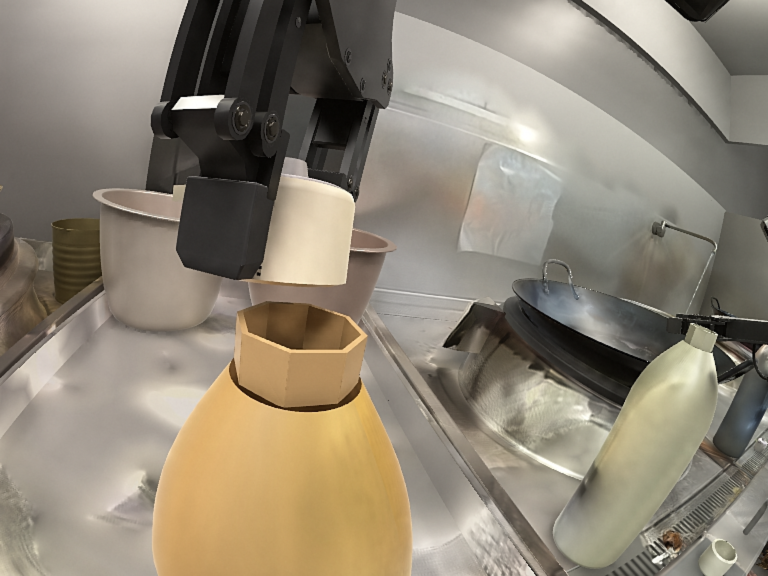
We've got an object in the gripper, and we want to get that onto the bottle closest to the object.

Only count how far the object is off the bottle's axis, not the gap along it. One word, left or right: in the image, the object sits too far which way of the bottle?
left

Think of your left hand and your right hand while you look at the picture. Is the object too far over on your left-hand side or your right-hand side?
It's too far over on the left-hand side.

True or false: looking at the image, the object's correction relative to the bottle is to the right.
True

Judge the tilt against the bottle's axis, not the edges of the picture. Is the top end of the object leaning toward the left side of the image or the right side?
Left side

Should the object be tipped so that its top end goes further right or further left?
right

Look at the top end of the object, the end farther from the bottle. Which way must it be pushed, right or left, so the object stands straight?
Right

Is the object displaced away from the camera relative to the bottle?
Yes

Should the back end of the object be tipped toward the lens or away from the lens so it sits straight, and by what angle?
Toward the lens, 10°

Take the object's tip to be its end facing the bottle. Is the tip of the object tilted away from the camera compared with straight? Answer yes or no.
no
